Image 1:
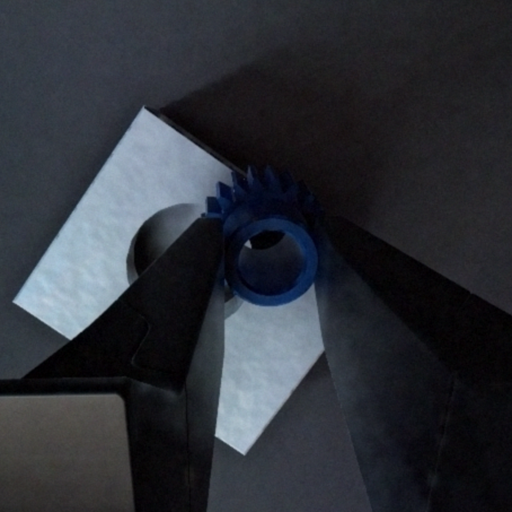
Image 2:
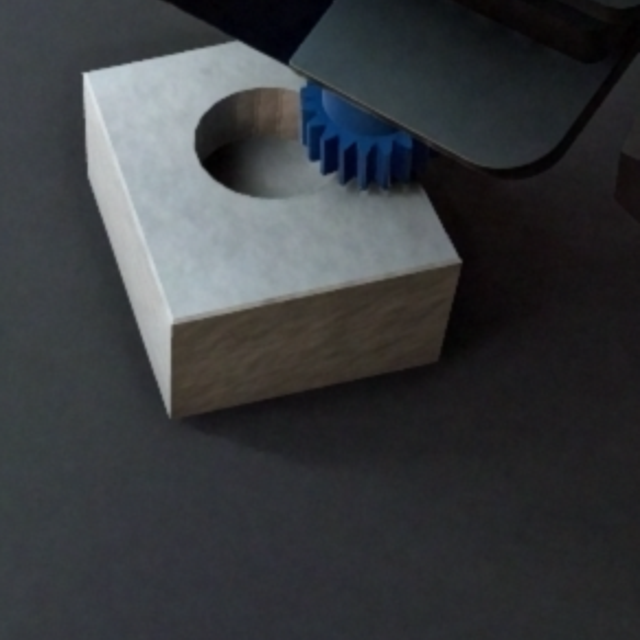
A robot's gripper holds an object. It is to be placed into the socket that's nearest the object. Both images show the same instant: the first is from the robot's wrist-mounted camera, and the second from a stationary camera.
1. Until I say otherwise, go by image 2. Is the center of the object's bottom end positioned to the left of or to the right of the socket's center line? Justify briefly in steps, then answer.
Leading end at [372, 132], socket at [270, 141]
Gap along the axis ≈ 3.6 mm
Pushed straight in, it lands at [369, 146]
Its miss has a component of 99.4 px to the right
Scale that way ≈ 6.24 px/mm
Offset = 99.4 / 6.24 = 15.9 mm
So: Right

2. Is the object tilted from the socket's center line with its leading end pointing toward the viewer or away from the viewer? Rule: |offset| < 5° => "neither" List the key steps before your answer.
Leading end at [372, 132]
10 mm back along its center line: [373, 96]
If it were straight, that would be at [378, 89]
The difference has a component of 7.3 px toward the viewer
At about 4.59 px/mm, that's 7.3 / 4.59 = 1.6 mm
Its tail end leans asin(1.6 / 10) = 9° that way, so its leading end points away from the viewer
So: Away
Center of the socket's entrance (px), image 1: [190, 267]
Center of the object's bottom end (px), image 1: [260, 223]
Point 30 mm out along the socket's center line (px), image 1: [183, 307]
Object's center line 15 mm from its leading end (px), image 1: [267, 251]
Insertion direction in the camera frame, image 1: [0.00, -0.16, 0.99]
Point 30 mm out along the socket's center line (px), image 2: [281, 8]
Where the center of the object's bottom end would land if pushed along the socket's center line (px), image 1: [259, 220]

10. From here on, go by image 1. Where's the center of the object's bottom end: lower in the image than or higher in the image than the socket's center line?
Higher

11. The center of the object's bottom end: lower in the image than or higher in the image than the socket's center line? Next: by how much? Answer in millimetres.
9.1 mm higher

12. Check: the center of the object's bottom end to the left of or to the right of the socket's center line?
Right

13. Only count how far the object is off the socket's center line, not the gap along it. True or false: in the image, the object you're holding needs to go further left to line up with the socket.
True
